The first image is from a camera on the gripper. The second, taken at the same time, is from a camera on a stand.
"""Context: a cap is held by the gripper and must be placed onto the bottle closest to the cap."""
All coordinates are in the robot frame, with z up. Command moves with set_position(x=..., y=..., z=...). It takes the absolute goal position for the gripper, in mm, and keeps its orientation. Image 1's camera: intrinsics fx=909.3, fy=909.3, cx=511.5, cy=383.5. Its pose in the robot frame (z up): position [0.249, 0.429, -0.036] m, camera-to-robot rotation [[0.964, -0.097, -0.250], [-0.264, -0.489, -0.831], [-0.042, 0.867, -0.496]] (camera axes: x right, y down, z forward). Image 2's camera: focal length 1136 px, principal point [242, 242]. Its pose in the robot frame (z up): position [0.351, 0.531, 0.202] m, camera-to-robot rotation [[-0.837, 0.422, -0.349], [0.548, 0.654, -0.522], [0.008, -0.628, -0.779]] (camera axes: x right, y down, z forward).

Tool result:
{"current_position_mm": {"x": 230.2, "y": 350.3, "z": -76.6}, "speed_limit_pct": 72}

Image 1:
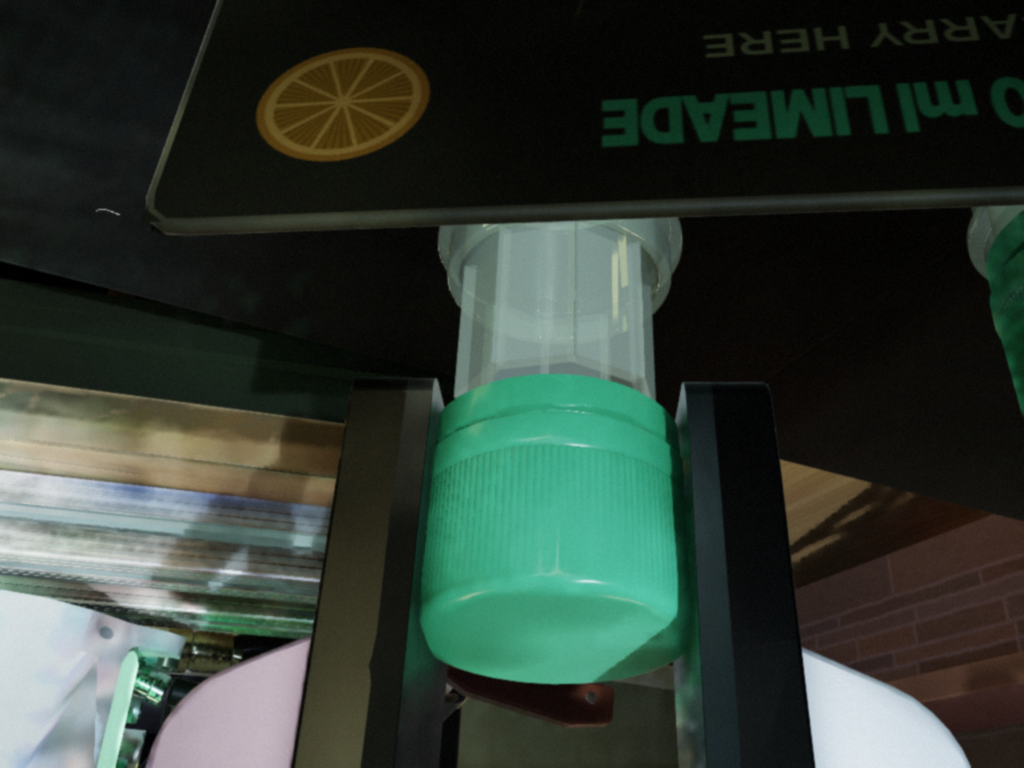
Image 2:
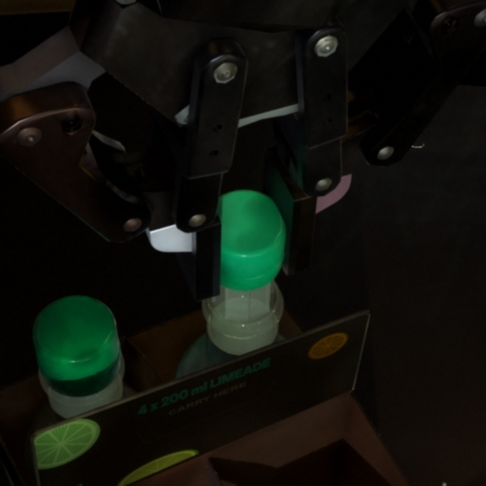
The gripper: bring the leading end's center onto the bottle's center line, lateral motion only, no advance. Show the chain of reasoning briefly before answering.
Now at {"x": 230.2, "y": 350.3, "z": -76.6}
Move by {"x": 0.3, "y": 0.7, "z": 0.0}
x: 230.2 + 0.3 = 230.5
y: 350.3 + 0.7 = 351.0
z: -76.6 + 0.0 = -76.6
Answer: set_position(x=230.5, y=351.0, z=-76.6)
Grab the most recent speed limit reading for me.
72%
